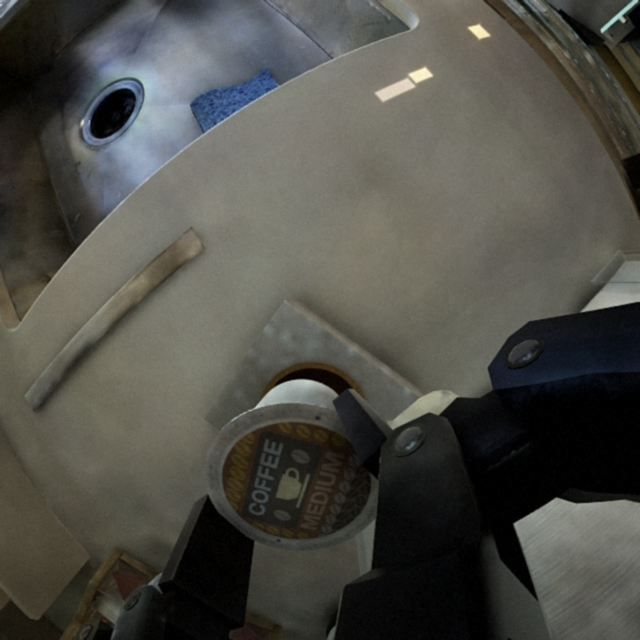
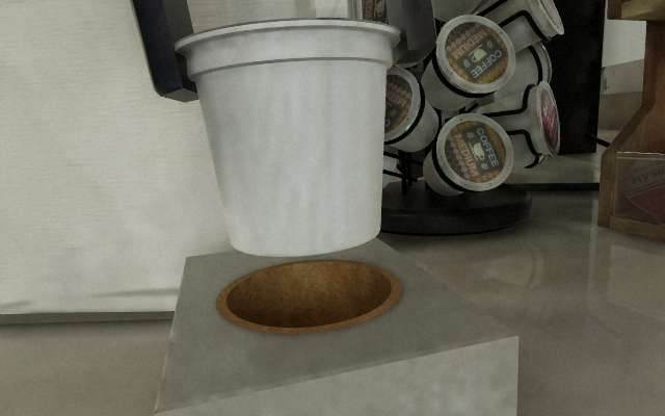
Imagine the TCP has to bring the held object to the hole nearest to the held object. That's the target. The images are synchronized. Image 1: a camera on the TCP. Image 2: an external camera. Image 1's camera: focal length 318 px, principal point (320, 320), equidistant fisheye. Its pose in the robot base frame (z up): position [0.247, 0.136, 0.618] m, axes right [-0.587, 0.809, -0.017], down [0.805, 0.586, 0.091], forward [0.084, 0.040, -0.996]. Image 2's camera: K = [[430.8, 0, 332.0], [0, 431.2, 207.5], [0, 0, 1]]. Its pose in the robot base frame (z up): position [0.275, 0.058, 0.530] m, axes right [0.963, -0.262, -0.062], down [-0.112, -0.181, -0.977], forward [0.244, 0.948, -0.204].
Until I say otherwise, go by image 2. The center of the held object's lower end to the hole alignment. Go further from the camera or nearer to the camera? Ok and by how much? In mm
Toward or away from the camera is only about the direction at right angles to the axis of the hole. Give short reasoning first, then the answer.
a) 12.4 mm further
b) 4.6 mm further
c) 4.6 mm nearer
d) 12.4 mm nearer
Image 2: leading end at (306, 235), hole at (309, 288)
Image 1: leading end at (302, 422), hole at (312, 414)
Let g be the gap along the axis, d the offset away from image 2's camera, and s the offset to the right in image 2
s ≈ 0.2 mm
In image 2 it looks 12.9 mm out along the axis: 0.93 g + 0.38 d = 12.9
In image 1 it looks -3.6 mm across the axis (right is positive): 0.76 d - 0.65 s = -3.6
Solving: g = 15.7 mm, d = -4.6 mm
Answer: b
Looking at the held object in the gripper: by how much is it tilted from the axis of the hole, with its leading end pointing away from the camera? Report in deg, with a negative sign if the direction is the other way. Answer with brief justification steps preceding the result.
If it were straight, the held object would be seen about 75° from end-on
It's seen about 76° from end-on
Its tail end leans 76 - 75 = 1° further from the camera, so its leading end points nearer to the camera
Answer: -1
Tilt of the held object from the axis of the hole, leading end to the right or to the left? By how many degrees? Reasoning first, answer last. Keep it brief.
Leading end at (306, 235)
30 mm back along its center line: (295, 112)
If it were straight, that would be at (296, 112)
The difference has a component of 1.4 px to the left
At about 4.27 px/mm, that's 1.4 / 4.27 = 0.3 mm
Its tail end leans asin(0.3 / 30) = 1° that way, so its leading end points to the right
Answer: 1 degree right
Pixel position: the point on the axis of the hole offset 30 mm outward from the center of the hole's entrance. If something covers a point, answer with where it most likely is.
(300, 176)
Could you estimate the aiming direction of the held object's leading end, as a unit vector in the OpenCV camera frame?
[0.07, 0.98, 0.18]
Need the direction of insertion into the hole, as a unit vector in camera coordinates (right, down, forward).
[0.06, 0.98, 0.20]
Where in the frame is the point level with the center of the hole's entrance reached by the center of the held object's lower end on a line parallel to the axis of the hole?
(311, 295)
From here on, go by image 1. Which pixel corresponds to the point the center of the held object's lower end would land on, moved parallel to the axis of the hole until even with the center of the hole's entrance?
(305, 408)
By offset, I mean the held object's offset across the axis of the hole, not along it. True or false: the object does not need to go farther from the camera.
False
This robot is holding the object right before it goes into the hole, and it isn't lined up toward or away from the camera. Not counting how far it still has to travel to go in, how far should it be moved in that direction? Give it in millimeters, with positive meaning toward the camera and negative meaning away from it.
-2.6 mm
